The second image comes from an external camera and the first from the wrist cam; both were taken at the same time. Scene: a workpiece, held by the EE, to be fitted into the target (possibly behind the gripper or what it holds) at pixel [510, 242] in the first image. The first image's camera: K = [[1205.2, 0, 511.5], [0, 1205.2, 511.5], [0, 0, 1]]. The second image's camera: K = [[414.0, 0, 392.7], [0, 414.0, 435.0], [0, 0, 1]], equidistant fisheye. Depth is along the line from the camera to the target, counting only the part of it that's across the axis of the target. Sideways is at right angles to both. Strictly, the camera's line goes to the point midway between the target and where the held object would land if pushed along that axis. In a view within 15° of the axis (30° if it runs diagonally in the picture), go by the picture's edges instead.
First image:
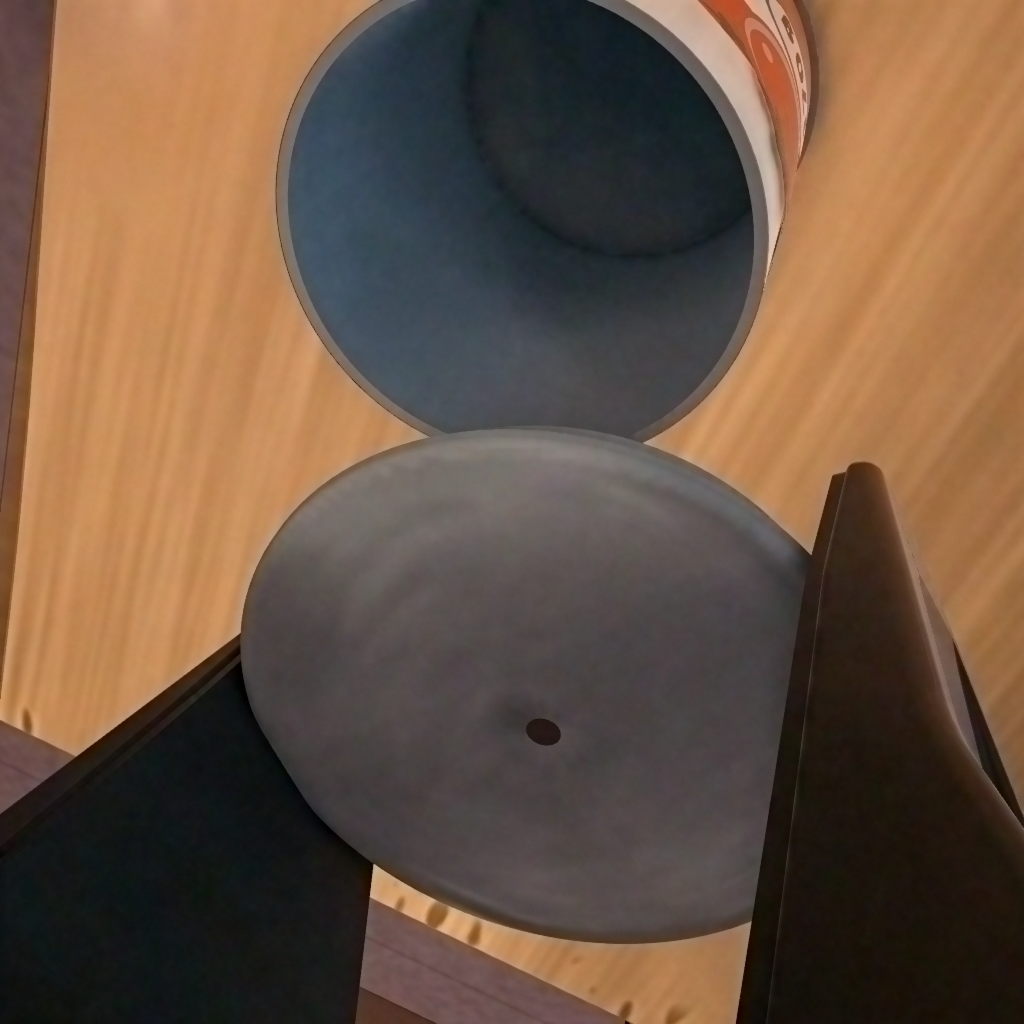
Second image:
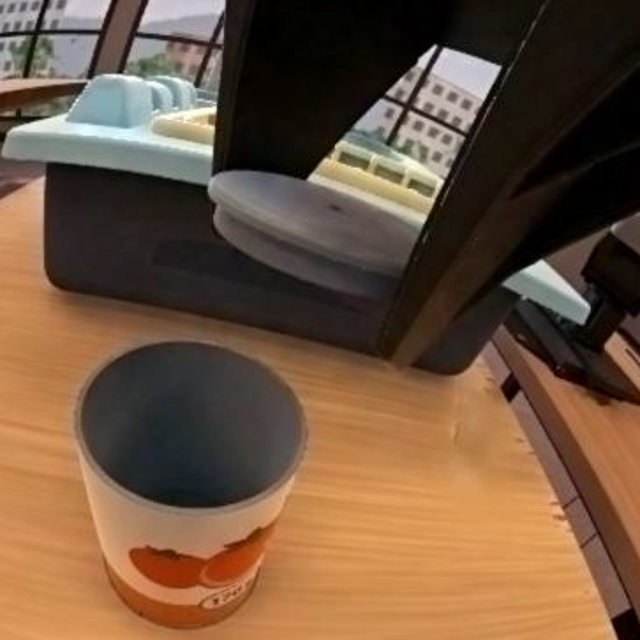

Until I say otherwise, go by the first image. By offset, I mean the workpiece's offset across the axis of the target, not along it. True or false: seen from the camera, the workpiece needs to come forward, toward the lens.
True
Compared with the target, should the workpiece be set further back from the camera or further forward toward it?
Further forward
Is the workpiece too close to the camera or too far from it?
Too far
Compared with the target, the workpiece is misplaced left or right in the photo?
Right
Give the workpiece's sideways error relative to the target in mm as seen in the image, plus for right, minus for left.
+19.8 mm
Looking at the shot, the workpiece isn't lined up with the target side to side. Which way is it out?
Right
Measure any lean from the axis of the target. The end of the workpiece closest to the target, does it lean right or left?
It leans left.
